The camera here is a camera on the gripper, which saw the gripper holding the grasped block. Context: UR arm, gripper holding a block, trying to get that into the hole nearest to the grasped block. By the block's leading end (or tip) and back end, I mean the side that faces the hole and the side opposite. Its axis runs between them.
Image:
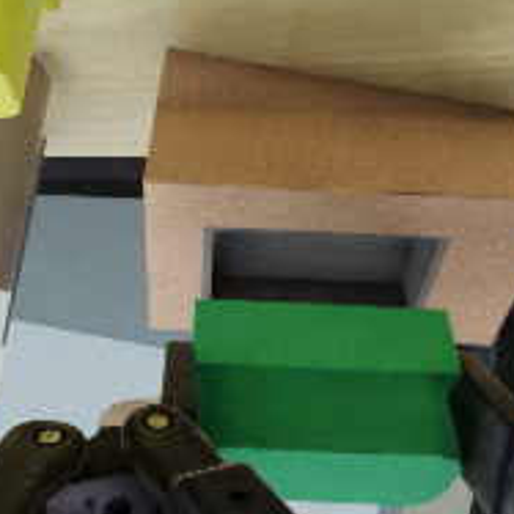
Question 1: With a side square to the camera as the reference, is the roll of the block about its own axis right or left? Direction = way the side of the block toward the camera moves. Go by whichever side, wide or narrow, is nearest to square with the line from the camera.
Right
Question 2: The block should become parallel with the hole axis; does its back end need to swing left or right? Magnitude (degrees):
Right, 1°
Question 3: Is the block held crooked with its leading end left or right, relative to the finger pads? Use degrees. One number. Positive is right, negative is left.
+1
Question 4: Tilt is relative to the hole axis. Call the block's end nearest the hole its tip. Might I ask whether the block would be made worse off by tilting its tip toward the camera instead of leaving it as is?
Yes
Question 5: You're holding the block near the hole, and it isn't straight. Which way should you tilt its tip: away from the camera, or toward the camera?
away
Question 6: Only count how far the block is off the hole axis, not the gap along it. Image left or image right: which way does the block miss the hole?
Image left
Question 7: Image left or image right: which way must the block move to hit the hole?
Image right
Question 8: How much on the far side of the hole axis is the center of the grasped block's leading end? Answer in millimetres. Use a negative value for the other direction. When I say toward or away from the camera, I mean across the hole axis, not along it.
-7.3
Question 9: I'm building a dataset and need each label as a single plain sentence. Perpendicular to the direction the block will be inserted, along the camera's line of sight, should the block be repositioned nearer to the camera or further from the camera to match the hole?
It should be repositioned further from the camera.
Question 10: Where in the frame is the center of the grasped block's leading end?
[311, 340]
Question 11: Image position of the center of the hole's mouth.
[317, 277]
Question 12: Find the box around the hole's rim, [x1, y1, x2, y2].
[209, 230, 440, 319]
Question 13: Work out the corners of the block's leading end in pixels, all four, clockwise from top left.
[194, 298], [448, 309], [412, 377], [191, 367]
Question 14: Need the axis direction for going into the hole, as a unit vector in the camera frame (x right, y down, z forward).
[0.04, -0.73, 0.69]
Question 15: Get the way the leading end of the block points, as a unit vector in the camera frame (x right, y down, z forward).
[0.03, -0.79, 0.61]
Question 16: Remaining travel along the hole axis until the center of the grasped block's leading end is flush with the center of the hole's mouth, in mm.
31.5 mm
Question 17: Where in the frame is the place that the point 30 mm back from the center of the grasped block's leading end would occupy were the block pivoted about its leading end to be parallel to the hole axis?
[321, 437]
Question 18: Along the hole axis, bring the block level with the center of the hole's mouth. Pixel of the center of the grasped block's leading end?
[303, 261]
